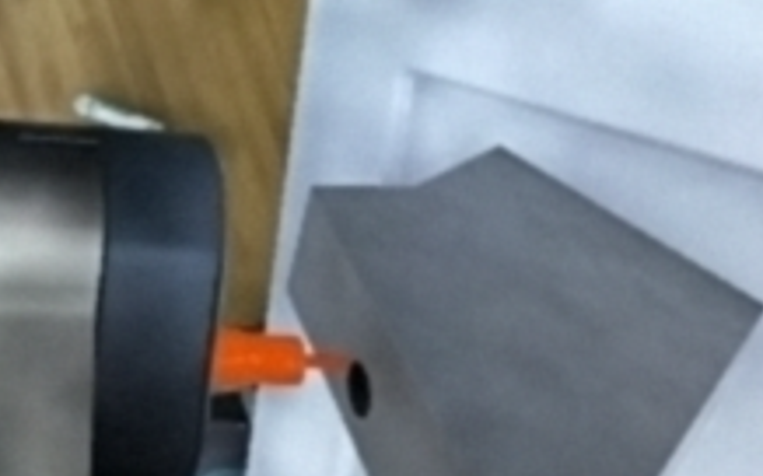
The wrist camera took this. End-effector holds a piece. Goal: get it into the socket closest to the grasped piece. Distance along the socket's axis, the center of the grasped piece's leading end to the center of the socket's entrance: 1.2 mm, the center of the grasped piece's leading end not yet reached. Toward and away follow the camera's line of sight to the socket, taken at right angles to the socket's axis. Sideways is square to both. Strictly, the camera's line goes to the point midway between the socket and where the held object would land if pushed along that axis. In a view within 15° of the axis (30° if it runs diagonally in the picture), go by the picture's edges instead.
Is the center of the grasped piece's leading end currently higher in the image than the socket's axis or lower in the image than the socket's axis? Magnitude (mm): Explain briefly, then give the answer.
Leading end at (349, 363), socket at (358, 389)
Gap along the axis ≈ 1.2 mm
Pushed straight in, it lands at (356, 363)
Its miss has a component of 26.3 px up in the image
Scale that way ≈ 6.2 px/mm
Offset = 26.3 / 6.2 = 4.2 mm
=> higher, 4.2 mm
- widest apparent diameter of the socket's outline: 58 px
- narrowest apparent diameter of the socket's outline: 22 px
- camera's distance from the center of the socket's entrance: 18.4 cm
